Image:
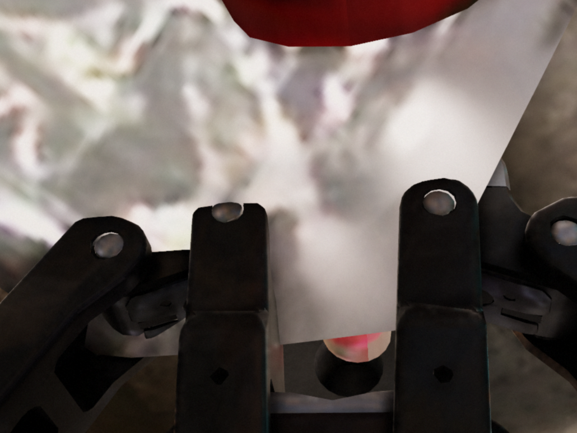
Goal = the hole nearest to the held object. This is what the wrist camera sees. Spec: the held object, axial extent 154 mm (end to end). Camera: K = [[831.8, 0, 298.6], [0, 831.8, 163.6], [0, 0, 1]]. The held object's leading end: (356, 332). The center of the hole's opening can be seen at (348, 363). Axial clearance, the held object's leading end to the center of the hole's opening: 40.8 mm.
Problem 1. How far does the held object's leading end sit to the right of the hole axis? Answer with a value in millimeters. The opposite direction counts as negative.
3.8
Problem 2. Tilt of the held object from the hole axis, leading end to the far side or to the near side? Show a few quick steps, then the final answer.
Leading end at (356, 332)
50 mm back along its center line: (345, 221)
If it were straight, that would be at (344, 244)
The difference has a component of 23.5 px to the far side
At about 3.74 px/mm, that's 23.5 / 3.74 = 6.3 mm
Its back end leans asin(6.3 / 50) = 7° that way, so its leading end points to the near side
Final answer: Near side
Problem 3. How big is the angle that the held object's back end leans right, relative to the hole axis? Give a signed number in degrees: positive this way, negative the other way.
1
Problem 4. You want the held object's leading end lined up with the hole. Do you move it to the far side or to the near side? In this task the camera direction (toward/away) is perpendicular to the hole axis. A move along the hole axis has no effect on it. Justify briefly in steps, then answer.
Leading end at (356, 332), hole at (348, 363)
Gap along the axis ≈ 40.8 mm
Pushed straight in, it lands at (363, 384)
Its miss has a component of 22.5 px to the near side
Scale that way ≈ 3.01 px/mm
Offset = 22.5 / 3.01 = 7.5 mm
Final answer: Far side
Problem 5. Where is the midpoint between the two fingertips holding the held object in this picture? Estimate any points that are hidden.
(337, 69)
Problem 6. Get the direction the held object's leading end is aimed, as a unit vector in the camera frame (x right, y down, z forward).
[0.10, 0.67, 0.74]
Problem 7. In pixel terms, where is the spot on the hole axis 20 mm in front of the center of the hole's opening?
(344, 339)
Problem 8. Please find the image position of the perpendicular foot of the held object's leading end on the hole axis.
(339, 310)
